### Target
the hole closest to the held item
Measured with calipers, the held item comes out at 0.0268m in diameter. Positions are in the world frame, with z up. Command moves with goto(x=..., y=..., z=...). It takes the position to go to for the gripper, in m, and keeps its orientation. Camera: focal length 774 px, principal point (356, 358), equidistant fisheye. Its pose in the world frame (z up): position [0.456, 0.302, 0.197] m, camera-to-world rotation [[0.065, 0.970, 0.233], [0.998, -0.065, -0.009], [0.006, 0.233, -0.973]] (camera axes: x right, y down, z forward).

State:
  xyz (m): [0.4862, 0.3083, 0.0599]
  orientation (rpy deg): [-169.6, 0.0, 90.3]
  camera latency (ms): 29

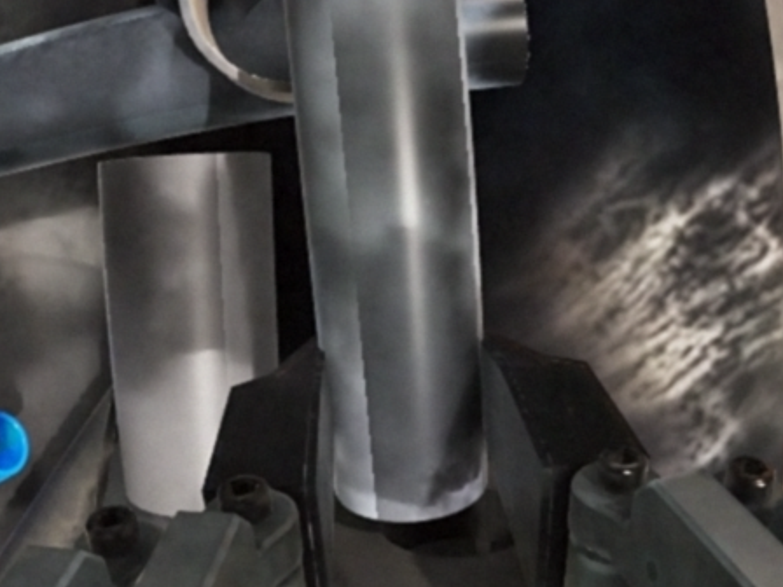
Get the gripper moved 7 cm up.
goto(x=0.4862, y=0.3083, z=0.1299)
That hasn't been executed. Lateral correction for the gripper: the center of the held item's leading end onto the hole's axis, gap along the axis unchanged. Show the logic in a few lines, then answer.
Now at [0.4862, 0.3083, 0.0599]
Move by [-0.0001, 0.0079, 0.0029]
x: 0.4862 - 0.0001 = 0.4861
y: 0.3083 + 0.0079 = 0.3162
z: 0.0599 + 0.0029 = 0.0628
Answer: goto(x=0.4861, y=0.3162, z=0.0628)
